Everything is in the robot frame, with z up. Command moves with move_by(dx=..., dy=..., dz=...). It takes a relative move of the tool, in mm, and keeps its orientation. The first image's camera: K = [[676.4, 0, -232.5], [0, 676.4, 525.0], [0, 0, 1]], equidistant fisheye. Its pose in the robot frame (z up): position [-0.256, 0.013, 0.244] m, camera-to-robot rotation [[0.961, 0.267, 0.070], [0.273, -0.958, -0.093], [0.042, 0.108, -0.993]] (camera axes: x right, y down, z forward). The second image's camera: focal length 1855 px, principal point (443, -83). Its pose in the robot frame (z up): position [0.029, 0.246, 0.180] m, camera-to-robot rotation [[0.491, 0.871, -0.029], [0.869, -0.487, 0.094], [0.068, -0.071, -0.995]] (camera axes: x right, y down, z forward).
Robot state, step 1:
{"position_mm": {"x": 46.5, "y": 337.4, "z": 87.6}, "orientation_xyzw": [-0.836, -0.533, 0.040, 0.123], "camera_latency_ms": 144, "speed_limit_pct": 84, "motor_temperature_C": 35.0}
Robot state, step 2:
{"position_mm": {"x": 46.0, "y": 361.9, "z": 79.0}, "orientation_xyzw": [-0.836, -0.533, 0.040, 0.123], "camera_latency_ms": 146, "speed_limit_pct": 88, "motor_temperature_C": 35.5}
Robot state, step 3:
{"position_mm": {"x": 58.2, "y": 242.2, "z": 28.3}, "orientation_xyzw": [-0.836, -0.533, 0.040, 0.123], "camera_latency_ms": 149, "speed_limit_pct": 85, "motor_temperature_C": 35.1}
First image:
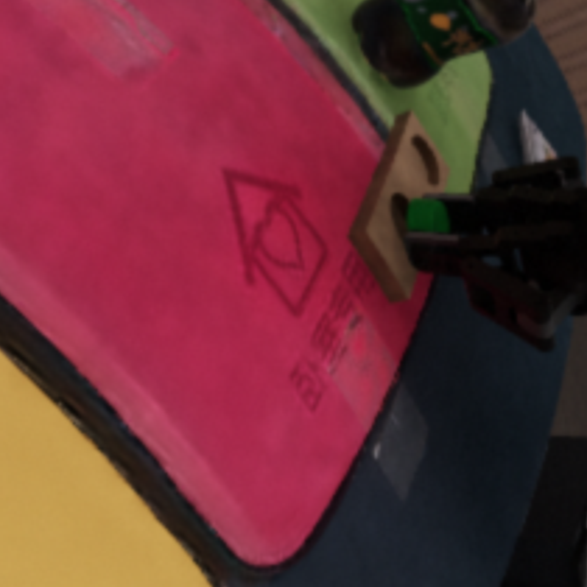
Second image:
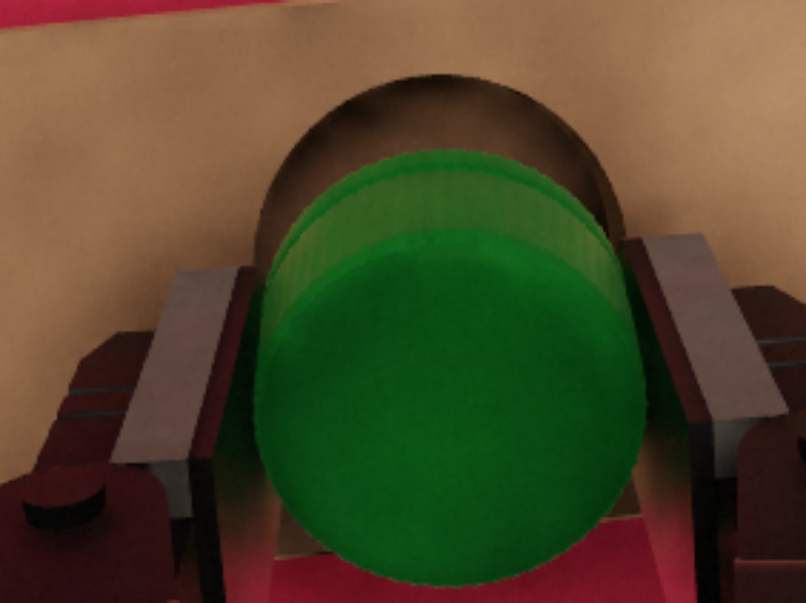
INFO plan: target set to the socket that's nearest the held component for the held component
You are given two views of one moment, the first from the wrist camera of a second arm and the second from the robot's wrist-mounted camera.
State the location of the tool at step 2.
{"x": 46.0, "y": 361.9, "z": 79.0}
